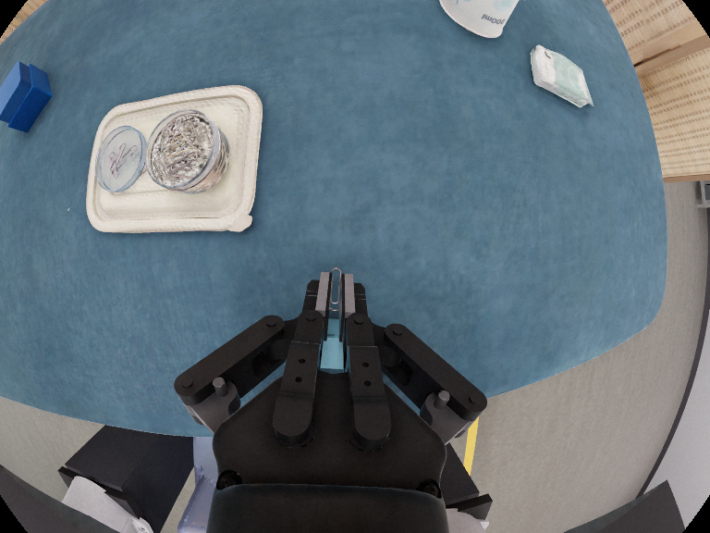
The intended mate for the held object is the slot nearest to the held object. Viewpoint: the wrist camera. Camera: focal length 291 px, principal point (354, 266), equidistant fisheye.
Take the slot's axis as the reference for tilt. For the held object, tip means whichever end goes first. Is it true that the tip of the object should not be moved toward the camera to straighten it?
No
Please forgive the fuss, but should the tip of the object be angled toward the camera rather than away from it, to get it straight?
Yes
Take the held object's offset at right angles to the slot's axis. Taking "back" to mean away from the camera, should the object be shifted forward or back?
back
